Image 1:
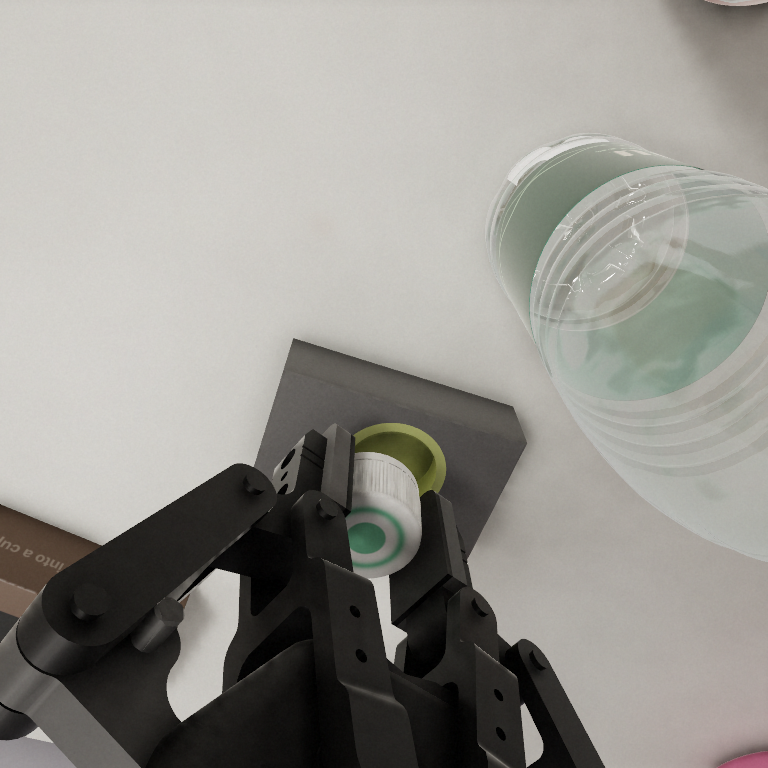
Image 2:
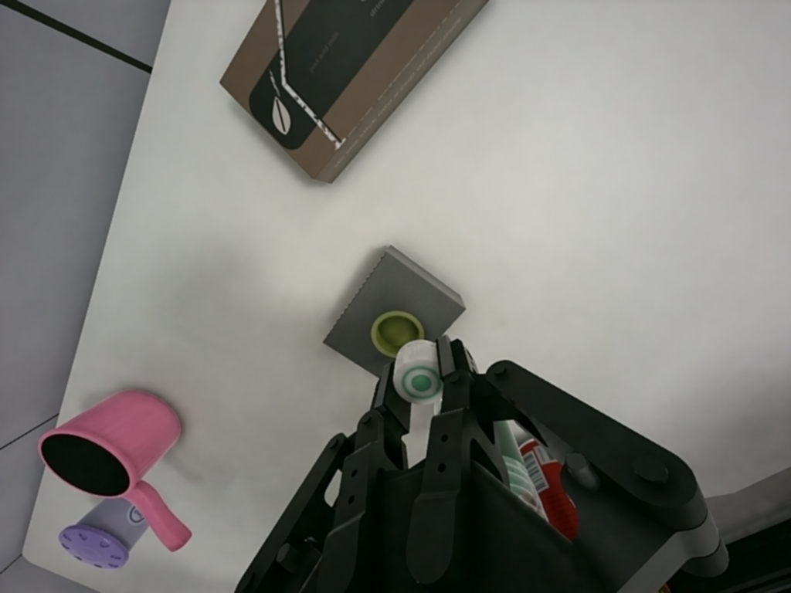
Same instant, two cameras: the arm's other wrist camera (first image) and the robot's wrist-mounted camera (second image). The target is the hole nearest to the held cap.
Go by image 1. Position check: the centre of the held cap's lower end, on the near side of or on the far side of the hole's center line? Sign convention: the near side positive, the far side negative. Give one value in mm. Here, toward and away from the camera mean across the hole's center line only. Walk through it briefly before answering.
Image 1: leading end at [367, 494], hole at [390, 471]
Image 2: leading end at [421, 361], hole at [397, 335]
Let g be the gap along the axis, d the offset away from image 1's camera, and s the offset to the right in image 1
s ≈ -7.4 mm
In image 1 it looks 6.6 mm out along the axis: 0.56 g + 0.83 d + 0.02 s = 6.6
In image 2 it looks 16.5 mm across the axis (right is positive): -0.99 d - 0.15 s = 16.5
Solving: g = 35.1 mm, d = -15.5 mm
Answer: +15.5
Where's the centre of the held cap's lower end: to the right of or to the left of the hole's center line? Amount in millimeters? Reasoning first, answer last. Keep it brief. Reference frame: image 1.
Leading end at [367, 494], hole at [390, 471]
Gap along the axis ≈ 35.4 mm
Pushed straight in, it lands at [369, 433]
Its miss has a component of 21.3 px left
Scale that way ≈ 2.88 px/mm
Offset = 21.3 / 2.88 = 7.4 mm
Answer: Left, 7.4 mm
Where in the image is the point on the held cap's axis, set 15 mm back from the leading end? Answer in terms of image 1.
[366, 527]
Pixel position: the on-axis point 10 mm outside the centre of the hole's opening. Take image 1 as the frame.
[391, 487]
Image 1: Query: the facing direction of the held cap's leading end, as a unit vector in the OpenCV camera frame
[0.00, -0.45, 0.89]
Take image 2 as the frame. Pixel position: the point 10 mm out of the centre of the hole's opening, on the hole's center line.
[396, 342]
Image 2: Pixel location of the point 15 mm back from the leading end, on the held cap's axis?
[421, 377]
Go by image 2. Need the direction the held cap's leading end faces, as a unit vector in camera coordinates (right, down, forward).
[0.09, -0.34, 0.94]
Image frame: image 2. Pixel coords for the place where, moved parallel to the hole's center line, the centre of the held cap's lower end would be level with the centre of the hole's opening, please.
[420, 333]
